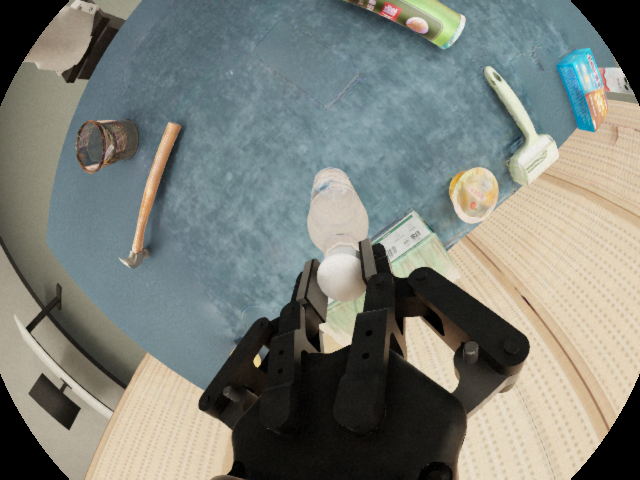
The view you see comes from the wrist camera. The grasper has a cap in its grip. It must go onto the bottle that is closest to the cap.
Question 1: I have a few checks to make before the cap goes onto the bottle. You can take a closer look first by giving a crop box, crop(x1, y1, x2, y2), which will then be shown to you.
crop(300, 220, 400, 320)
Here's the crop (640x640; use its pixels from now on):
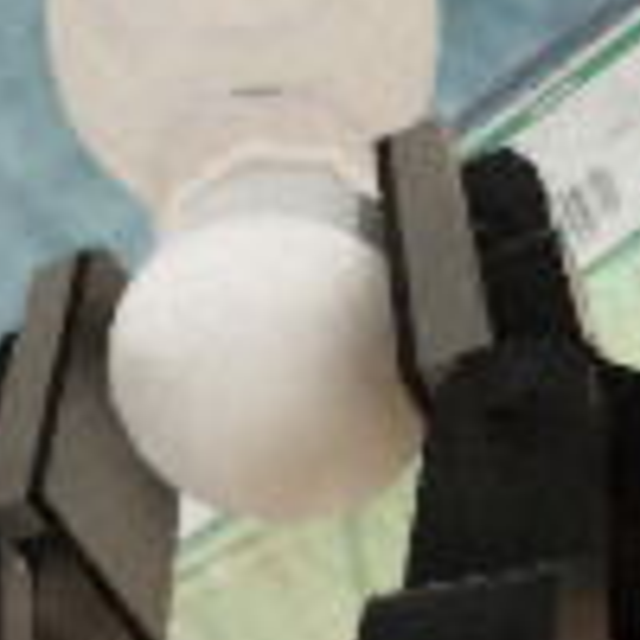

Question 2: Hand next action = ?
Swing the cap's tail end 10 degrees right and 13 degrees away from the camera, pivoting on its leading end. Shift the cap 3.8 mm towards the camera. Then guide it straight on.
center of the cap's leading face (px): (290, 322)
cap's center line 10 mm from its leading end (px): (277, 362)
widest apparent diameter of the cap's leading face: 310 px
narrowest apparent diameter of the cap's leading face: 286 px
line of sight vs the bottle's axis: 31 degrees
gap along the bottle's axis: 8.1 mm
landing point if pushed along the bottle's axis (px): (283, 279)
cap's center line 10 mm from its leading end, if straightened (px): (299, 381)
